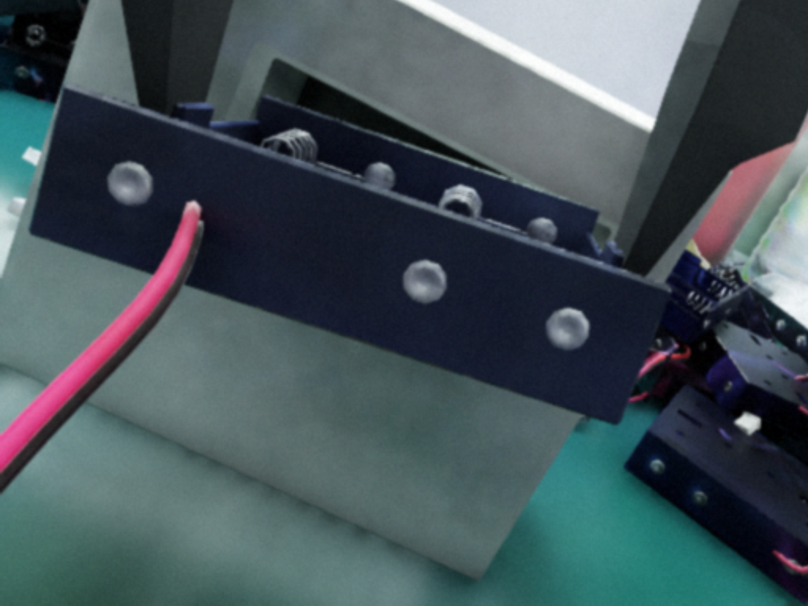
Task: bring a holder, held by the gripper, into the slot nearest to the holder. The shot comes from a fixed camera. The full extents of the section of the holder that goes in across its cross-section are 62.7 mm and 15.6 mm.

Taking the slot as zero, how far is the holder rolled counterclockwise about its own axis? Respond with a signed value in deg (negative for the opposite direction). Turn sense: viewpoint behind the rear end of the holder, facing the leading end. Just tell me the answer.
+8
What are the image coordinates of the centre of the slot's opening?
(422, 195)
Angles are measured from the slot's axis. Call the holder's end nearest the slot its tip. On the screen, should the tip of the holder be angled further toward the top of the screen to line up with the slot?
Yes
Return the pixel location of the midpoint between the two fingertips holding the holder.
(381, 267)
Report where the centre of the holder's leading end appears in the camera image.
(421, 193)
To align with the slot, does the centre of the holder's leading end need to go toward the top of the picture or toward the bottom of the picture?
down
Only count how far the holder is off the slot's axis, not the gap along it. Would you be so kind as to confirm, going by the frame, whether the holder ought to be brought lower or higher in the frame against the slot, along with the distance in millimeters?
Lower, 1 mm
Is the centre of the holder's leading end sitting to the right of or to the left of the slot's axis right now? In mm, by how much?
0 mm
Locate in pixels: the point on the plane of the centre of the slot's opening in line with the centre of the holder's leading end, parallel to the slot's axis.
(422, 190)
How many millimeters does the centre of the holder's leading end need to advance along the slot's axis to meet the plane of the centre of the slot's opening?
2 mm
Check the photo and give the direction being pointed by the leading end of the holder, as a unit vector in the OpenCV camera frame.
[0.00, -0.16, 0.99]
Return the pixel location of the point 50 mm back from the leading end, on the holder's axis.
(367, 245)
